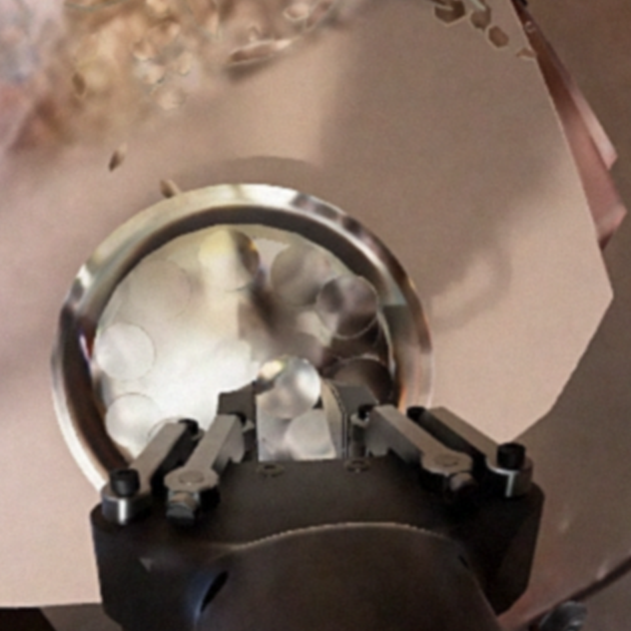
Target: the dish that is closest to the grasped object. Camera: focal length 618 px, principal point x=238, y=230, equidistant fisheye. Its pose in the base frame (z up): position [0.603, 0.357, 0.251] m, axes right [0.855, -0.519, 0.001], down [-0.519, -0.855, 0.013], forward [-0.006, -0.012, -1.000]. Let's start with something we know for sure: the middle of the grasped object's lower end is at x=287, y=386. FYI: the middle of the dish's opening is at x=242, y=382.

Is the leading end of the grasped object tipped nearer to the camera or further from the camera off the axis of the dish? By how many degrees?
Hard to tell from this view: probably between 26° nearer and 2° further. A closer look or another angle would help.

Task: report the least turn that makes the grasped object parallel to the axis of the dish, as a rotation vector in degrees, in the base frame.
[-2, 2, 0]

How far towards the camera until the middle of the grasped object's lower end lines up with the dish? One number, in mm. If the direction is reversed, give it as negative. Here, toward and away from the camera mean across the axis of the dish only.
+4

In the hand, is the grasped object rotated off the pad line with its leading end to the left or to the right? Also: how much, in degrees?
Can't tell exactly from this view: probably between 28° left and 59° right. A closer look or another angle would help.

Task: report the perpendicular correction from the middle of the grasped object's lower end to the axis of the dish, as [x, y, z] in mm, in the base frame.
[-13.6, 9.9, 0.0]

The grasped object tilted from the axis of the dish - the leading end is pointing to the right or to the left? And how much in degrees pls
Can't tell exactly from this view: probably between 12° left and 17° right. I'd look again from closer, or from another side.

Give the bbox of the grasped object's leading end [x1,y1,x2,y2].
[254, 355, 320, 417]

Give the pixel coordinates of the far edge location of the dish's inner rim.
x=270, y=540

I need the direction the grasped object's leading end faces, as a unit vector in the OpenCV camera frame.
[0.00, -0.06, 1.00]

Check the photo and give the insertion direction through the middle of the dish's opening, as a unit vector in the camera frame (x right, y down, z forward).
[0.00, -0.01, 1.00]

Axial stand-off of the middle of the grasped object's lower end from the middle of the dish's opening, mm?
Unclear when looking along the axis: probably 0 to 22 mm. A side view would help.

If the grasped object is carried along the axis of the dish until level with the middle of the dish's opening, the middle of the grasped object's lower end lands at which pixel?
x=287, y=385
